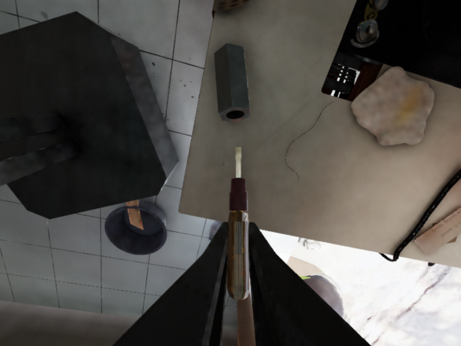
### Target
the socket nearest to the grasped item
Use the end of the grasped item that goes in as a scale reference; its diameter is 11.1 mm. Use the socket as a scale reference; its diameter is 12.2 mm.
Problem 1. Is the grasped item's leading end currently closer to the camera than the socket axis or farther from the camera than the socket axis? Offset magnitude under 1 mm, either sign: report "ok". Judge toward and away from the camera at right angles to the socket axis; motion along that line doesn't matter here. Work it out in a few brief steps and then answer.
Leading end at (238, 147), socket at (235, 114)
Gap along the axis ≈ 21.0 mm
Pushed straight in, it lands at (235, 117)
Its miss has a component of 2.9 px farther from the camera
Scale that way ≈ 0.67 px/mm
Offset = 2.9 / 0.67 = 4.3 mm
=> farther

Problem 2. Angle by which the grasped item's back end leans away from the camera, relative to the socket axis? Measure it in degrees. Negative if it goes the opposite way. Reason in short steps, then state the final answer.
If it were straight, the grasped item would be seen about 73° from end-on
It's seen about 66° from end-on
Its back end leans 73 - 66 = 7° closer to the camera, so its leading end points farther from the camera
=> -7

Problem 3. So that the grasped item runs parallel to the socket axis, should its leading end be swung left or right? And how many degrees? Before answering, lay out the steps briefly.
Leading end at (238, 147)
50 mm back along its center line: (238, 225)
If it were straight, that would be at (245, 224)
The difference has a component of 6.6 px left
At about 1.65 px/mm, that's 6.6 / 1.65 = 4.0 mm
Its back end leans asin(4.0 / 50) = 5° that way, so its leading end points right
=> 5 deg left
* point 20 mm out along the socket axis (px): (237, 143)
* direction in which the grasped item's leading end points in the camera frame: [0.01, -0.96, 0.28]
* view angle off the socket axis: 64 deg
